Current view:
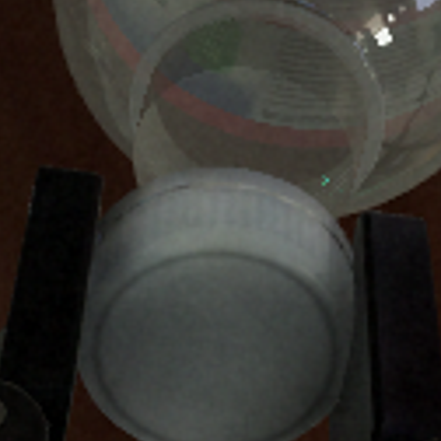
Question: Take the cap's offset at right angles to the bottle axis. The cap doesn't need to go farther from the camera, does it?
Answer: No, it doesn't.
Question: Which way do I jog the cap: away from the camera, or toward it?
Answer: toward
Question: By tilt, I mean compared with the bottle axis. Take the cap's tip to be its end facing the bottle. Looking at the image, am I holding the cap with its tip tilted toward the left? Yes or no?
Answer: Yes
